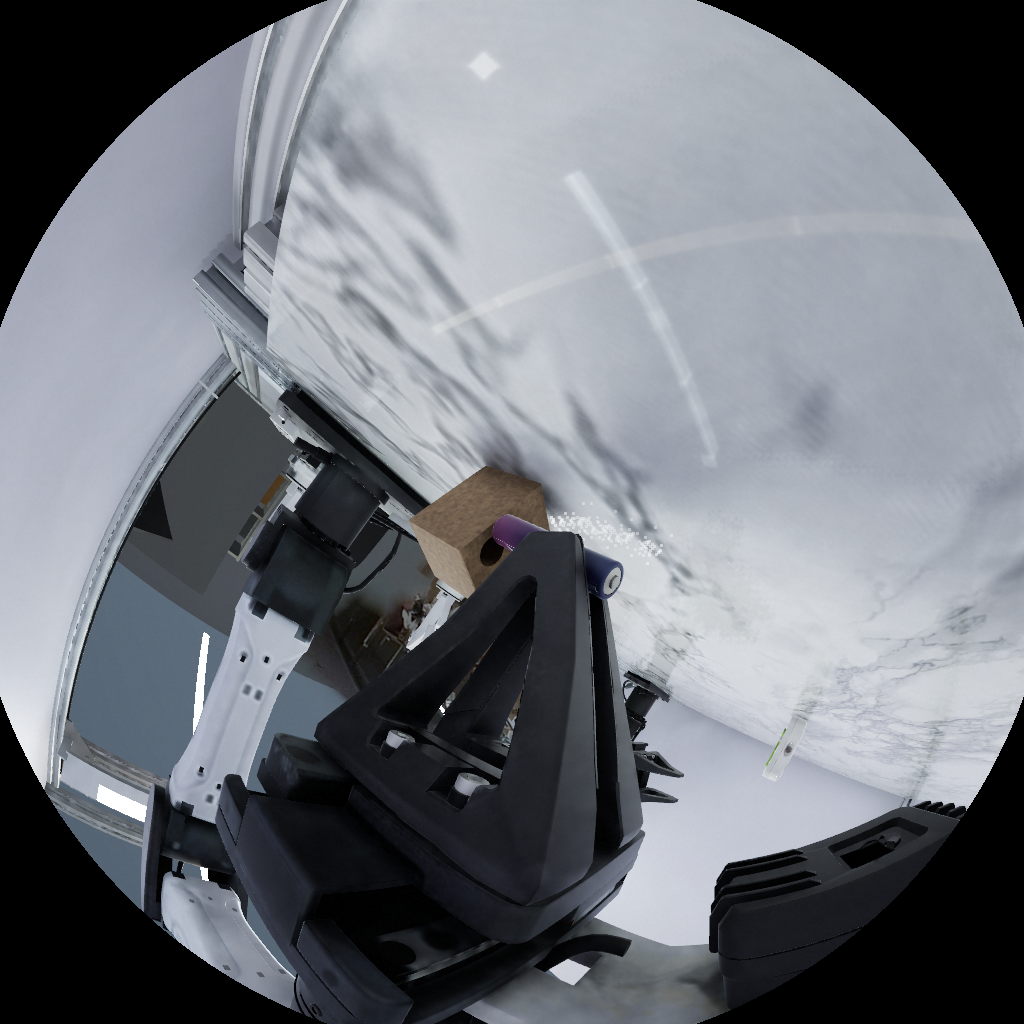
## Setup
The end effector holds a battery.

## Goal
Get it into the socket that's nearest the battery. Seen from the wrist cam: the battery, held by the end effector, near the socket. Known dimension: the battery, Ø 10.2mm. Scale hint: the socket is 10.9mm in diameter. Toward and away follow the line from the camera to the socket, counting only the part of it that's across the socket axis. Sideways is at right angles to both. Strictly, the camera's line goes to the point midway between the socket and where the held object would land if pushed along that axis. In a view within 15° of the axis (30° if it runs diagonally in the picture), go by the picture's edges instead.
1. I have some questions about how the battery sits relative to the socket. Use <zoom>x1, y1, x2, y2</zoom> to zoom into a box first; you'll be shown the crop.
<zoom>430, 420, 590, 580</zoom>
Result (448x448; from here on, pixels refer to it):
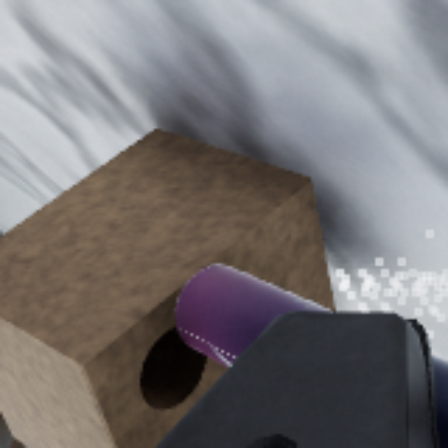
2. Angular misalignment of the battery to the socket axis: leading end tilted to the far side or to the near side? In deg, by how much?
Far side, 7°
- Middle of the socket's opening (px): (174, 367)
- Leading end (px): (206, 305)
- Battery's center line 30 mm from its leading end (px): (402, 399)
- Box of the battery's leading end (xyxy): [171, 262, 241, 347]
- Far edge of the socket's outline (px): (200, 379)
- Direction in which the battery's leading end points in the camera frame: [-0.63, -0.27, 0.73]
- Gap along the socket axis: 2.7 mm
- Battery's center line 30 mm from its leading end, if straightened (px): (421, 402)
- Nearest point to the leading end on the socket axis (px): (190, 376)
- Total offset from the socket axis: 8.8 mm
